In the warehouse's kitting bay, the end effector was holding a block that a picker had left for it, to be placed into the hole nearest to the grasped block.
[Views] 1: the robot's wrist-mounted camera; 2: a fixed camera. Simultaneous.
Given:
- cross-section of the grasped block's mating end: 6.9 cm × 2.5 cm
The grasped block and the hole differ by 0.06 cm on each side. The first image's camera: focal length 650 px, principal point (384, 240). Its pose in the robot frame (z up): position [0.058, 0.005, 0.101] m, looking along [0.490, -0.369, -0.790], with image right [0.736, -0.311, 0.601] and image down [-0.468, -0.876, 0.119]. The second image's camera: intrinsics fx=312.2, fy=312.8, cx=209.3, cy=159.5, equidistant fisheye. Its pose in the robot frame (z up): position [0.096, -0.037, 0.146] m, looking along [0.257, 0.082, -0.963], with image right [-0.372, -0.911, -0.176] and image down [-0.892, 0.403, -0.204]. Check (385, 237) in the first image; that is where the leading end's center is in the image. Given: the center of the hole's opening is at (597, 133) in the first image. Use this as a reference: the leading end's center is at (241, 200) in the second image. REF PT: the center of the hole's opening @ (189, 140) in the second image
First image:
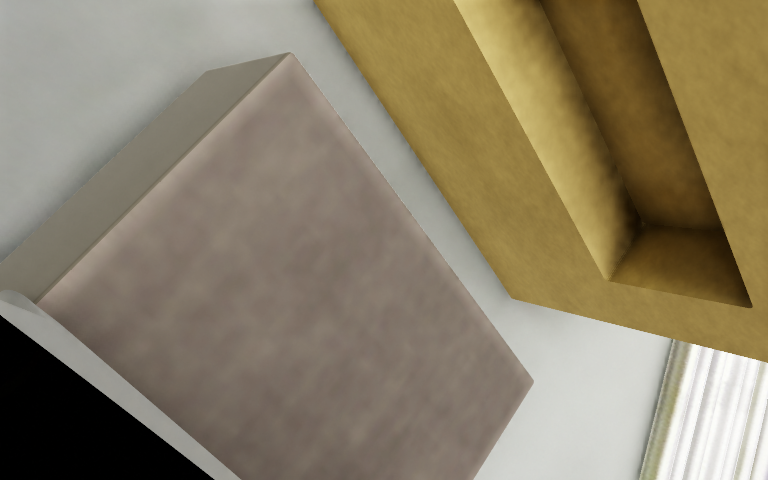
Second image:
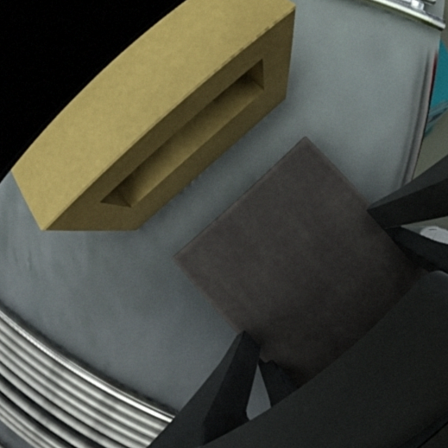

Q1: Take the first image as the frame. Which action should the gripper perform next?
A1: Shift the block 15 mm right and 20 mm to the near side. Then guide it straight in.
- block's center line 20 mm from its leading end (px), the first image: (305, 335)
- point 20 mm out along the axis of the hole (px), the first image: (523, 234)
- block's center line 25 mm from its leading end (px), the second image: (283, 245)
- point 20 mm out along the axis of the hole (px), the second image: (227, 182)
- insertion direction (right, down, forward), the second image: [-0.64, -0.72, 0.27]
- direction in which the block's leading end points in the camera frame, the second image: [-0.65, -0.71, 0.28]
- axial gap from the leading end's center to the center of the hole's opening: 25 mm
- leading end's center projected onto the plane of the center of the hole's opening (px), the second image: (202, 156)
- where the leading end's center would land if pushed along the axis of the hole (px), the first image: (472, 133)
